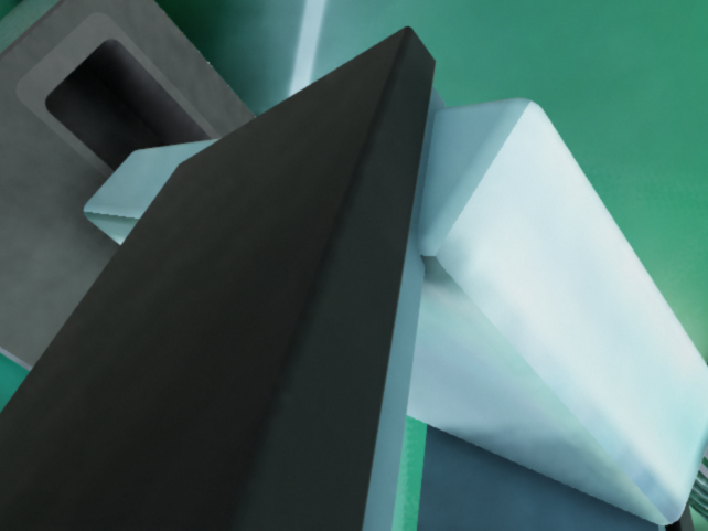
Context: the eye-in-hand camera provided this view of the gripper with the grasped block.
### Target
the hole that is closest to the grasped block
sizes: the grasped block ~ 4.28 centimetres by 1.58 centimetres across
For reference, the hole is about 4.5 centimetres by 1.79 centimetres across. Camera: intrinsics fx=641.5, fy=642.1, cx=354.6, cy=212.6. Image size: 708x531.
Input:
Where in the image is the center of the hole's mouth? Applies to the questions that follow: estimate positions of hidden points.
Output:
(166, 156)
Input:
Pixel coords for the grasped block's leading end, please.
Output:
(192, 251)
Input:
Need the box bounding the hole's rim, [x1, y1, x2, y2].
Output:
[39, 33, 267, 261]
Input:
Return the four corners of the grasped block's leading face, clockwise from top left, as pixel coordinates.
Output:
(135, 146), (287, 284), (244, 345), (76, 211)
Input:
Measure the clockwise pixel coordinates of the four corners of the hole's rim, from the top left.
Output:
(39, 103), (111, 33), (267, 197), (214, 261)
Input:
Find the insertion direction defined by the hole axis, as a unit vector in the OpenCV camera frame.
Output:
[-0.61, -0.13, 0.78]
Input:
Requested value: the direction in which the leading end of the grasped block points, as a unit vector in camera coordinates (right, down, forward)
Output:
[-0.59, -0.04, 0.80]
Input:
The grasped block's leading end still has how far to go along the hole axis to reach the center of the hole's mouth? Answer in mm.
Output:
6 mm
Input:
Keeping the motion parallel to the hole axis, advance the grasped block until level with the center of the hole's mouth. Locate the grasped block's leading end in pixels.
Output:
(181, 246)
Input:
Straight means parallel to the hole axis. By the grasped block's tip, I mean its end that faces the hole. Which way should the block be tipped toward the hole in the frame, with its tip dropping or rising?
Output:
rising
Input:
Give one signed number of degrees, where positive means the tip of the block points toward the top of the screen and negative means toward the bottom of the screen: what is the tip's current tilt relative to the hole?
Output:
-5
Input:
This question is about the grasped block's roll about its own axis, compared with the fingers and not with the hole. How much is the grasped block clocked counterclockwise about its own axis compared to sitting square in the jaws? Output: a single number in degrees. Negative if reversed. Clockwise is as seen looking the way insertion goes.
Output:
0
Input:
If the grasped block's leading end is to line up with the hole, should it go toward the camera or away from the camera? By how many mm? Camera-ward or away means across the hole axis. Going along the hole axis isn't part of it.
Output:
toward, 9 mm
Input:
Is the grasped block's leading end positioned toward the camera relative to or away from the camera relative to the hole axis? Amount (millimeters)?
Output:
away, 9 mm
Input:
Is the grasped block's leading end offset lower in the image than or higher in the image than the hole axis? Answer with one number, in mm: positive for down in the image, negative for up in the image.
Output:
16
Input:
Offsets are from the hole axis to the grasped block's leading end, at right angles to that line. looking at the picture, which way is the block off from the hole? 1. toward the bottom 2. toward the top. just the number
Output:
1
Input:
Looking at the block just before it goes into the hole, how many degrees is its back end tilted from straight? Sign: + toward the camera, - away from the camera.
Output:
+3°
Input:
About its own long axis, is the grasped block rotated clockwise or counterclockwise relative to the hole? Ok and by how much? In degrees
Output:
0 degrees
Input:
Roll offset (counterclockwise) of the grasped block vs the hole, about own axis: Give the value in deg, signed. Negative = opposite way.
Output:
0
